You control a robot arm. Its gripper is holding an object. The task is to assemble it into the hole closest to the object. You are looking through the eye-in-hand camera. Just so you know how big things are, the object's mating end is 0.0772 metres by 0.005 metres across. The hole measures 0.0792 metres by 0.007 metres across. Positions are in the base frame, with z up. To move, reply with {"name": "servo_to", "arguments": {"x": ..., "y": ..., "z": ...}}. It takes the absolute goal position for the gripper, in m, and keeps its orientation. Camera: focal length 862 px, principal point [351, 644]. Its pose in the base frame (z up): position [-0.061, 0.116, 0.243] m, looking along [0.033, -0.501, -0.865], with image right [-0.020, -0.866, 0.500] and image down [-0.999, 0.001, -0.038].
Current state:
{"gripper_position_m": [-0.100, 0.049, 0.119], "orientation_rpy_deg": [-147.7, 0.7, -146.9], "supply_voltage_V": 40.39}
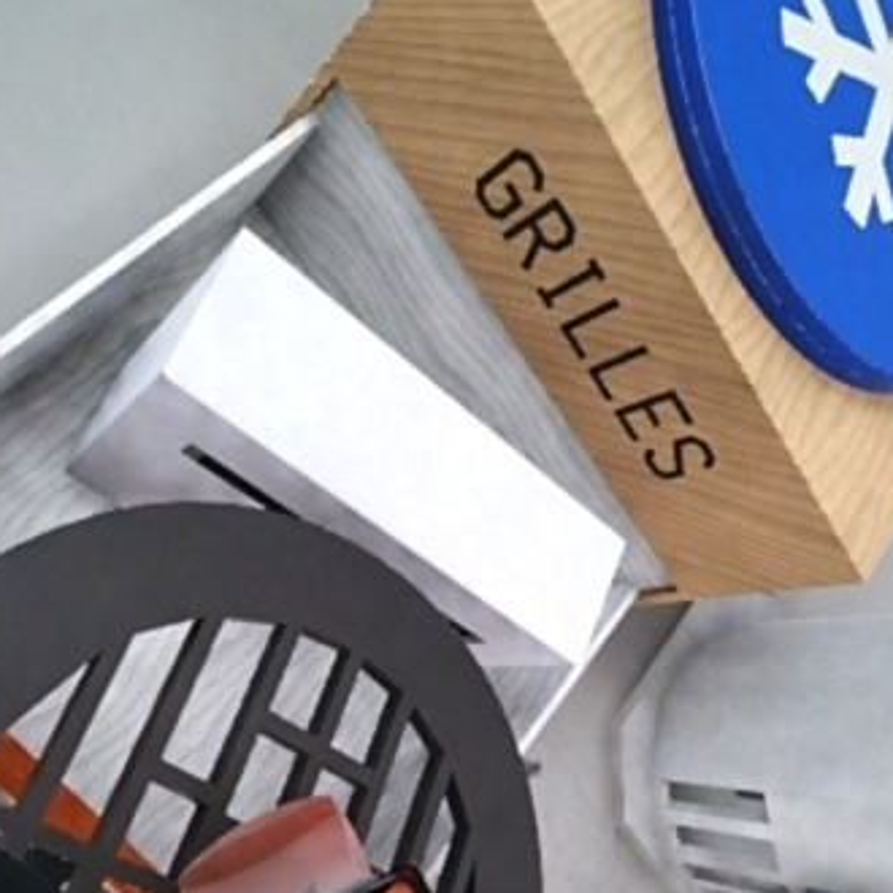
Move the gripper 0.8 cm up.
{"name": "servo_to", "arguments": {"x": -0.100, "y": 0.049, "z": 0.127}}

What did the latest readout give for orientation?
[-147.7, 0.7, -146.9]
